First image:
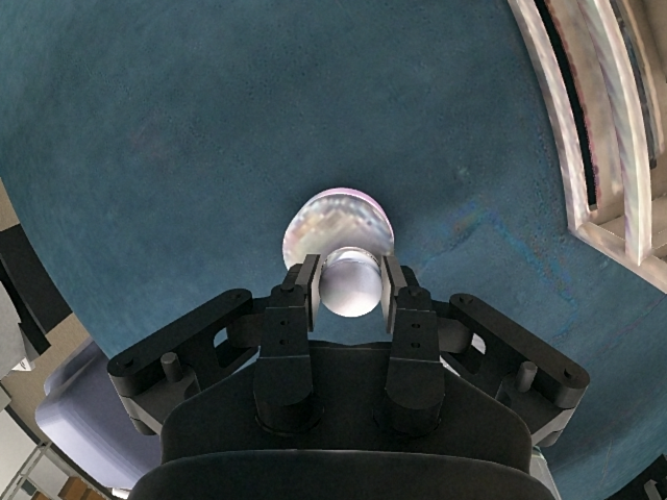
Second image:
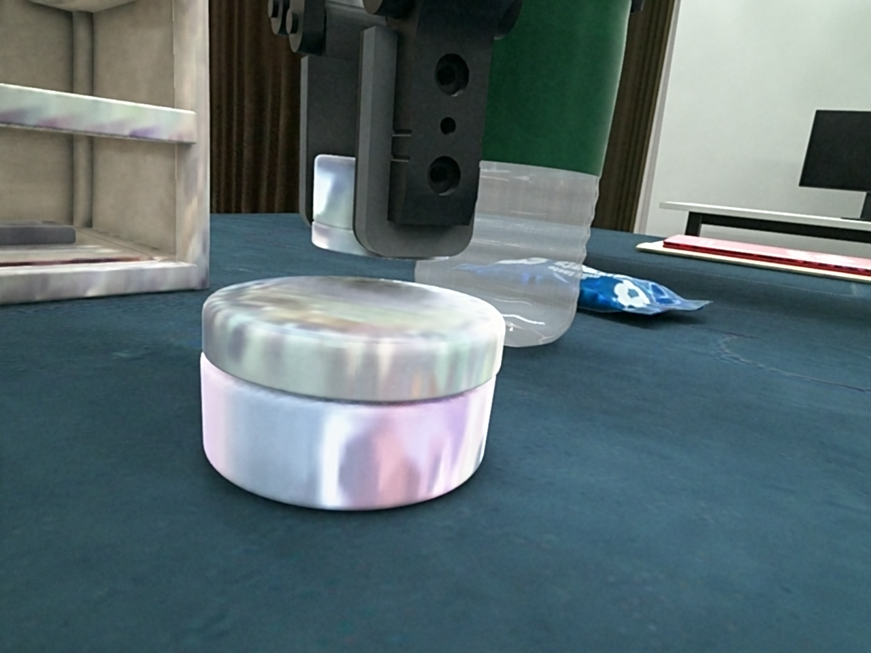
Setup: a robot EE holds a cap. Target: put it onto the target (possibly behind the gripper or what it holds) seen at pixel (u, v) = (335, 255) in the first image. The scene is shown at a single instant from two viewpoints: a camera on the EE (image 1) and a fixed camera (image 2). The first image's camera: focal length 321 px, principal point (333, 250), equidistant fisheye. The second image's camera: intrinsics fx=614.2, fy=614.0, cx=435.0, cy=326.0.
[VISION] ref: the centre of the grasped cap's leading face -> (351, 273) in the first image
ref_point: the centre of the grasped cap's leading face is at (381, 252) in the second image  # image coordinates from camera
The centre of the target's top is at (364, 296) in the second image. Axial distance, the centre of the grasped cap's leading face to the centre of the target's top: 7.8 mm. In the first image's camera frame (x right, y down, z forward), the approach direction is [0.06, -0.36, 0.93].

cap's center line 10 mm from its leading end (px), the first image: (350, 281)
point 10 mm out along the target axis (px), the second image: (368, 247)

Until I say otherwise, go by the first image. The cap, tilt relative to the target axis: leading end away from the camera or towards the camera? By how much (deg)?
0°

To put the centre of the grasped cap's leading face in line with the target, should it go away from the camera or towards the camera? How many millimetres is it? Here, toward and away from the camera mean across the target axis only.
5.9 mm towards

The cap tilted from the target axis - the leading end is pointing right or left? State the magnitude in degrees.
0°
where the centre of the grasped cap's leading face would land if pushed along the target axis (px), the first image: (351, 266)
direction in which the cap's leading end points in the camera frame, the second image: [-0.09, 0.96, 0.25]
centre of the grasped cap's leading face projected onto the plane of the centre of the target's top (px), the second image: (378, 287)
